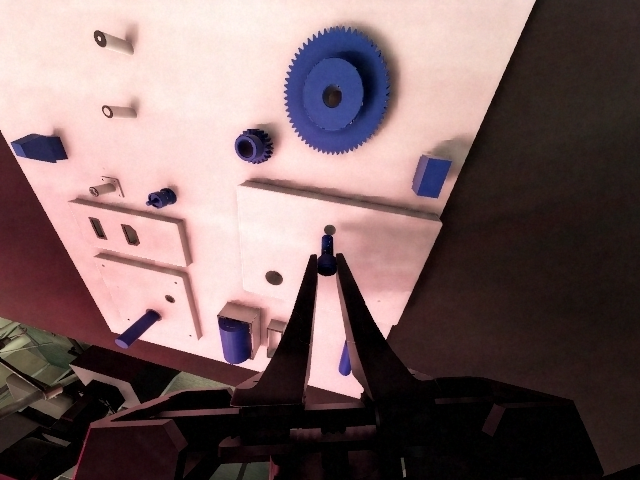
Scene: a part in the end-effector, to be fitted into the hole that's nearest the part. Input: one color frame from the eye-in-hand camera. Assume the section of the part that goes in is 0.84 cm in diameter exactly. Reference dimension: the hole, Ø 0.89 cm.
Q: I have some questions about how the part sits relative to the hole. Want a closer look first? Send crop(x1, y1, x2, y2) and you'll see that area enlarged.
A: crop(280, 200, 380, 300)
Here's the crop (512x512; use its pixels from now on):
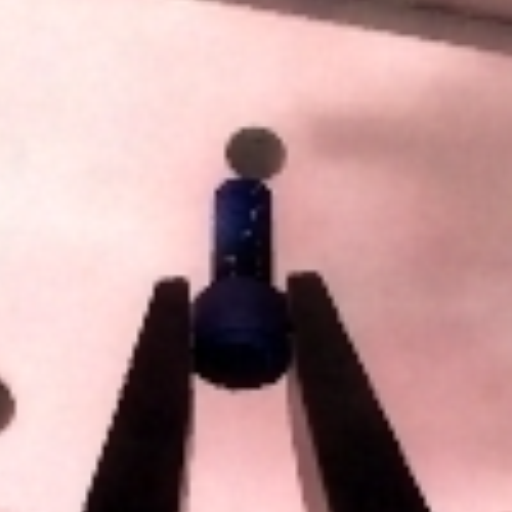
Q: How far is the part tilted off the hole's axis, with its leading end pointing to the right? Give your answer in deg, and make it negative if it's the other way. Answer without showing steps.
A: -12
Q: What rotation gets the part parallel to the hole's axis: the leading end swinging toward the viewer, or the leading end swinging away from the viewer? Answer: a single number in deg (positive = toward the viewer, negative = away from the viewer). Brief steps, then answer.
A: If it were straight, the part would be seen about 29° from end-on
It's seen about 44° from end-on
Its tail end leans 44 - 29 = 15° away from the viewer, so its leading end points toward the viewer
Final answer: -15
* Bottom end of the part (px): (242, 195)
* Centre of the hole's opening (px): (255, 154)
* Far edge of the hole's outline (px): (247, 180)
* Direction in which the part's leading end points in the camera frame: [0.03, -0.70, 0.71]
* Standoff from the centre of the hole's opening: 12.2 mm
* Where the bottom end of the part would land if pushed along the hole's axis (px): (254, 158)
